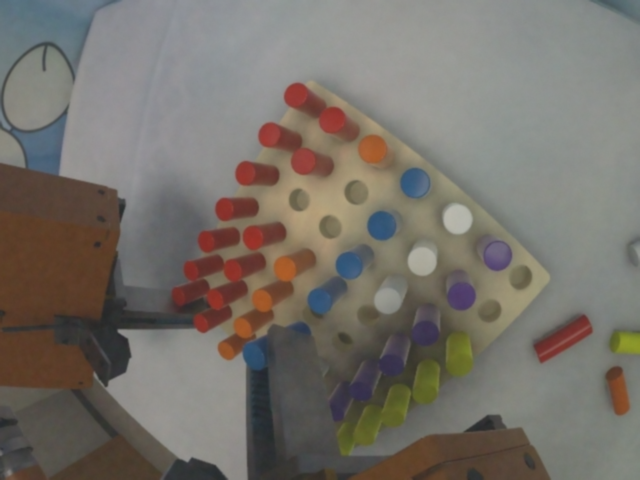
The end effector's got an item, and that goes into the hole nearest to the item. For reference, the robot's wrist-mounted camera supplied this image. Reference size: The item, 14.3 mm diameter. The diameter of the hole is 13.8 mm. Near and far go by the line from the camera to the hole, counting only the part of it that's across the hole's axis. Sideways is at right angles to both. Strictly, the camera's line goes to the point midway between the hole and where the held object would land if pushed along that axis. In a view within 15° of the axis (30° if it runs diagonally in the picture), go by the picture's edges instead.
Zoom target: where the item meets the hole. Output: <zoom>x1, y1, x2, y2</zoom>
<zoom>220, 270, 350, 400</zoom>
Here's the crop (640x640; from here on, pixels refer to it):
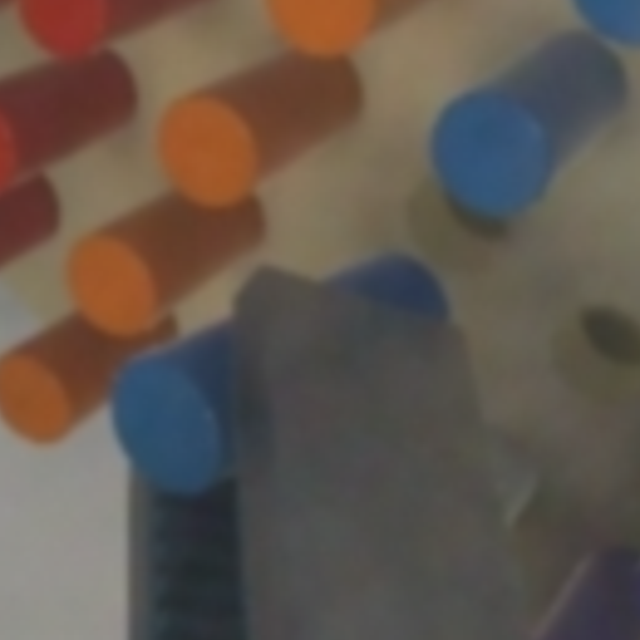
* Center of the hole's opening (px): [456, 222]
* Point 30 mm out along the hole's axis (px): [356, 309]
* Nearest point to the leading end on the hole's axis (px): [354, 311]
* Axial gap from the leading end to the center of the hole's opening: 30.5 mm
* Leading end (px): [400, 309]
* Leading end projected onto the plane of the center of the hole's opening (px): [497, 219]
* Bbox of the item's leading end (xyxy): [349, 249, 453, 368]
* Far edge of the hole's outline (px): [424, 252]
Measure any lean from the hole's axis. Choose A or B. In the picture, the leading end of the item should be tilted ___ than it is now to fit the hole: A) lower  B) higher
B
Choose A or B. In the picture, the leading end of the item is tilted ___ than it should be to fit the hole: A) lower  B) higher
A
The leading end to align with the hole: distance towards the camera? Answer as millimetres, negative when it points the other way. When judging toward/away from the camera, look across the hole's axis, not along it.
-5.0
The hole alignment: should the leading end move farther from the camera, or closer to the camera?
Farther
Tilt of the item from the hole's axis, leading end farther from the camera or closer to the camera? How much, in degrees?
4° closer
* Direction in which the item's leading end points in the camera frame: [0.51, -0.05, 0.86]
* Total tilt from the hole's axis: 10°
